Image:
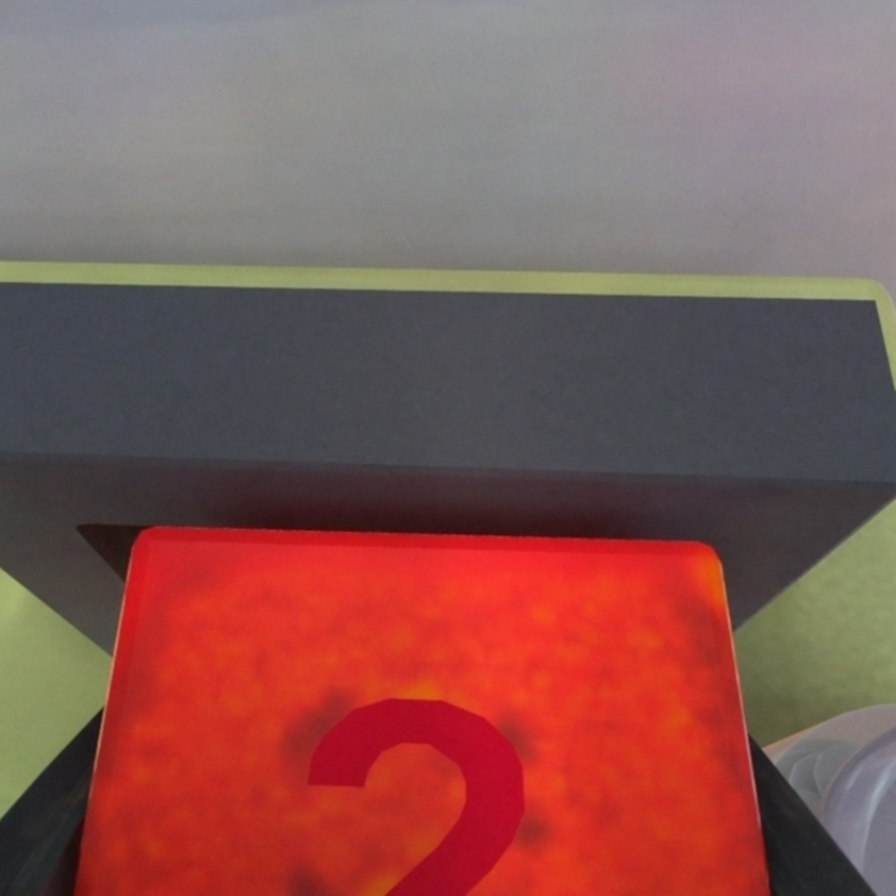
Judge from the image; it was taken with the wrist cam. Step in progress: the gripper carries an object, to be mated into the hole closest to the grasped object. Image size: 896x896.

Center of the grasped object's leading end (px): [419, 615]

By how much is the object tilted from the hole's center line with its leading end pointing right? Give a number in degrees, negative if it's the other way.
-0.6

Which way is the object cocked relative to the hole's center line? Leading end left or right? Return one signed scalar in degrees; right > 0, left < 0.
-0.6
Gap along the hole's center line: 7 mm

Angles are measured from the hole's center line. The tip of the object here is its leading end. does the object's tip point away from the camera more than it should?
yes

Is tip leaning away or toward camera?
away

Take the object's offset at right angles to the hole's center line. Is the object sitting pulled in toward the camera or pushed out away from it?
Pulled in toward the camera, 23 mm.
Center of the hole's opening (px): [335, 598]
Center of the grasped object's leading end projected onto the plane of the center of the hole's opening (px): [420, 560]

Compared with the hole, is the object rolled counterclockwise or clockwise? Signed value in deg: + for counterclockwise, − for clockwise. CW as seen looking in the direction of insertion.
-0.2

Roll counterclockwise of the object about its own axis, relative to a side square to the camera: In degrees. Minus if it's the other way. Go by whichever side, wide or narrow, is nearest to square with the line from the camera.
-0.2
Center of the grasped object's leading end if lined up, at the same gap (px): [332, 647]
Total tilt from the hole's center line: 3.7°
